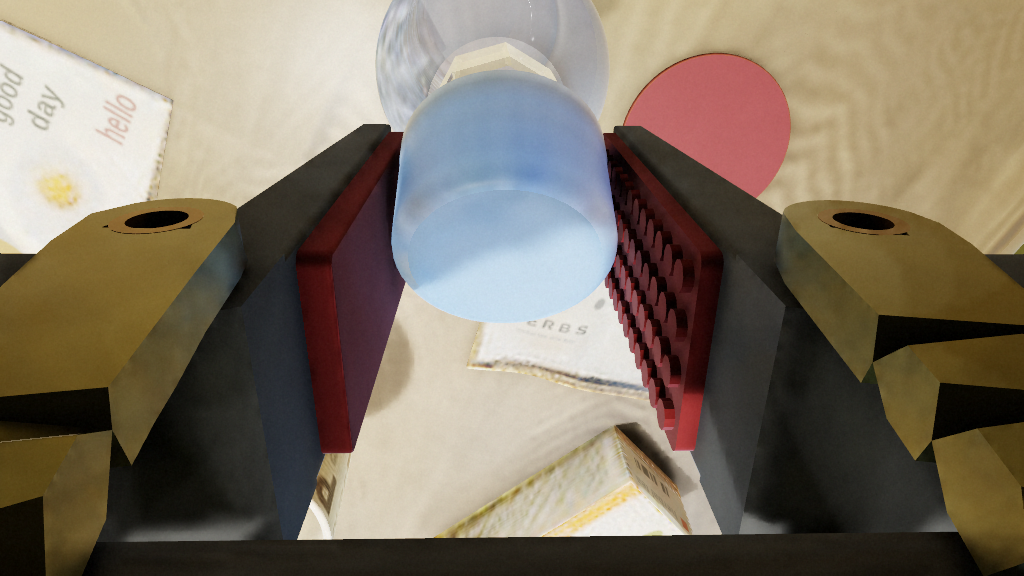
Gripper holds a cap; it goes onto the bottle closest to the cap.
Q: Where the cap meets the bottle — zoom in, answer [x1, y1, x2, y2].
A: [320, 0, 680, 360]
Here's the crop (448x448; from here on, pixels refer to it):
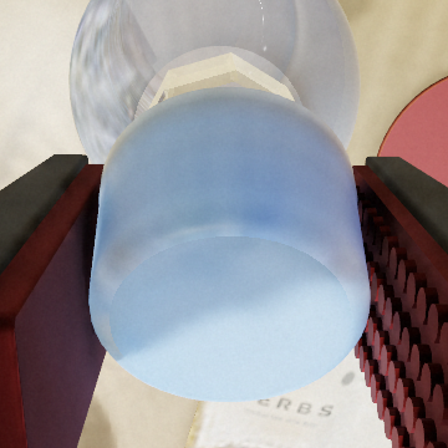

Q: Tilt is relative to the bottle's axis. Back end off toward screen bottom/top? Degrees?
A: Toward screen bottom, 23°

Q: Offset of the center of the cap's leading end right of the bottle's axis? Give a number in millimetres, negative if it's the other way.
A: 0

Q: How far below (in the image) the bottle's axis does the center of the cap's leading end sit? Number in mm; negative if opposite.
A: 0

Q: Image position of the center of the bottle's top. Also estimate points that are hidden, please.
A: (223, 166)

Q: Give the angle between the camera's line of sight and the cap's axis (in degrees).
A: 39°

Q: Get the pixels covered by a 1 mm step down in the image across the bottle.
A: 6.9

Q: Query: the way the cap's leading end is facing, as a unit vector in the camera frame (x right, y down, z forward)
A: [-0.02, -0.77, 0.64]

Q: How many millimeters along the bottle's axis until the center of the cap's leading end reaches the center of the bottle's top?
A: Unclear when looking along the axis: probably 10 to 23 mm. A look from the side would help.

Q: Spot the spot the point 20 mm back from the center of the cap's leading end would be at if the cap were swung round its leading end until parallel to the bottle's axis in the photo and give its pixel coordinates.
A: (233, 249)

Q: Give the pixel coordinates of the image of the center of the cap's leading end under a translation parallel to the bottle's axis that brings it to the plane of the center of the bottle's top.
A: (224, 164)

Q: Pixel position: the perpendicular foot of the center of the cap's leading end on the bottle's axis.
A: (226, 197)

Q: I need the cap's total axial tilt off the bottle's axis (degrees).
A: 23°
